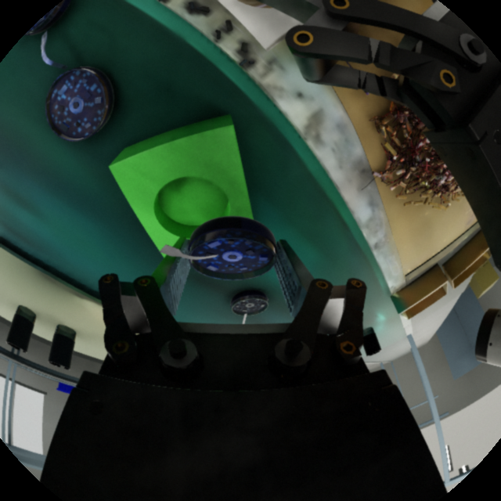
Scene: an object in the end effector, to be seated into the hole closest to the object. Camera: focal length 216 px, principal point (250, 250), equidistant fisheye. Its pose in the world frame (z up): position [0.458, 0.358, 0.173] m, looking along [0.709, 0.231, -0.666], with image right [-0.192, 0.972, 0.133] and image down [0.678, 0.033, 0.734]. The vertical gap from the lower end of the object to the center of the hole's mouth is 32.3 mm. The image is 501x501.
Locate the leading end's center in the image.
(232, 239)

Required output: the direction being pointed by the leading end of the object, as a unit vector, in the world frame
[-0.20, 0.06, -0.98]

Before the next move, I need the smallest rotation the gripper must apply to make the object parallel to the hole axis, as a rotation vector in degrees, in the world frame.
[-3, -12, 0]

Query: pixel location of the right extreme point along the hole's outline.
(230, 210)

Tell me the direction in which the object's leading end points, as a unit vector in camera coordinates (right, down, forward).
[-0.03, -0.85, 0.52]

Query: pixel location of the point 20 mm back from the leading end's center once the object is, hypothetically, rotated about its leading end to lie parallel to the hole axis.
(234, 259)

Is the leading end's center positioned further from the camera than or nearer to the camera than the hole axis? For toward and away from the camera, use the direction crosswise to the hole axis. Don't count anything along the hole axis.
further

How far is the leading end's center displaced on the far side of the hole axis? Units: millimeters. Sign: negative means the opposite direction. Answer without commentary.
4

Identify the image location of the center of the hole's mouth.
(191, 210)

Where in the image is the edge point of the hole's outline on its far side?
(193, 238)

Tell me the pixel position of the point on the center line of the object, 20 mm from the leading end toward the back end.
(232, 262)

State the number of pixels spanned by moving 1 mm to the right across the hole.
1.1

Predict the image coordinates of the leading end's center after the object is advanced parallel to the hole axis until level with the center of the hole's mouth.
(229, 214)

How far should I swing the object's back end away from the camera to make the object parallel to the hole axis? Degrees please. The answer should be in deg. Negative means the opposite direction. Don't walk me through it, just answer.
-12

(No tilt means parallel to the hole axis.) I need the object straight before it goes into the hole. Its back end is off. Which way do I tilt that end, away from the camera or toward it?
Toward the camera.

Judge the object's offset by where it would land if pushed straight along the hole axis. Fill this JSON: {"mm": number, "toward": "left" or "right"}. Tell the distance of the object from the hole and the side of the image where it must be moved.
{"mm": 34, "toward": "left"}

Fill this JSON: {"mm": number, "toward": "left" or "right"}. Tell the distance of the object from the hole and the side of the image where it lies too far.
{"mm": 34, "toward": "right"}

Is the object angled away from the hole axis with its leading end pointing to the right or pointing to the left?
right

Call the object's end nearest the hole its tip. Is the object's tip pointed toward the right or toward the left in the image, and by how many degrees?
Toward the right, 4°
